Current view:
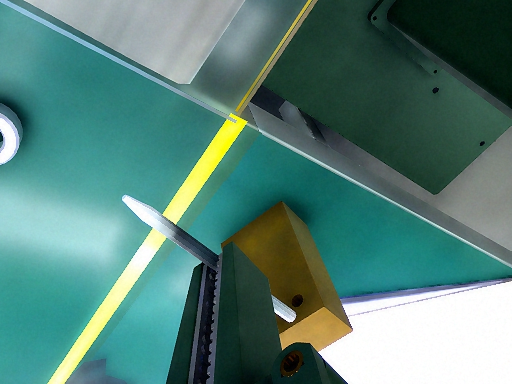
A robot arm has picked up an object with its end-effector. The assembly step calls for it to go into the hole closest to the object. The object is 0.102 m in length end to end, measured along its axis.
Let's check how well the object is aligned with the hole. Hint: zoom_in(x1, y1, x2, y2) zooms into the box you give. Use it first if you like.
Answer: zoom_in(240, 270, 340, 370)
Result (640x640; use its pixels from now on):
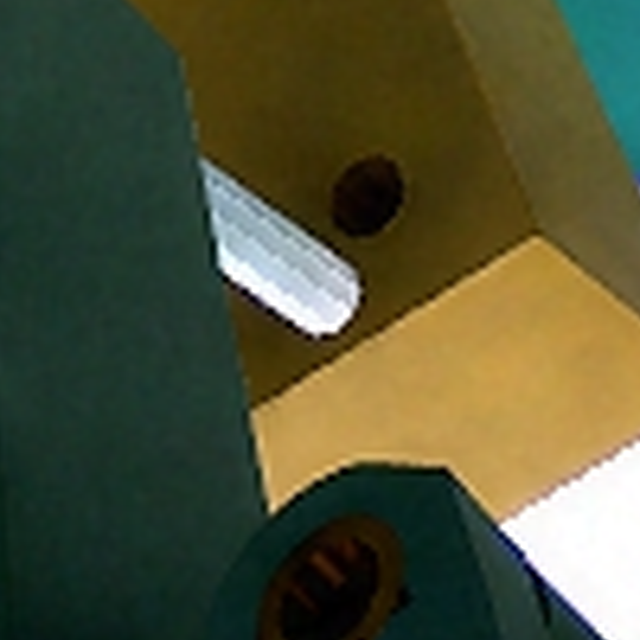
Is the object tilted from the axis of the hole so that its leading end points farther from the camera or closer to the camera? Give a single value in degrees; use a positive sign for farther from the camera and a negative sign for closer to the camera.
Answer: 1
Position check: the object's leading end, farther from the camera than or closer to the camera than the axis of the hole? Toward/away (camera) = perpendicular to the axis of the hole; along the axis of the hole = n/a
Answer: closer
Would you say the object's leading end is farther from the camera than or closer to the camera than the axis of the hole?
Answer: closer
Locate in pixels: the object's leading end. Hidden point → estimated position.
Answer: (334, 302)
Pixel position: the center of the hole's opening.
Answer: (366, 196)
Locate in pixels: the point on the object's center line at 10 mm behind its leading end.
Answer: (258, 248)
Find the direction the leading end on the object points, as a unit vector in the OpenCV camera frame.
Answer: [0.58, 0.55, 0.61]
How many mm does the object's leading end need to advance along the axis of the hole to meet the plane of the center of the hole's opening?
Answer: 0.8 mm
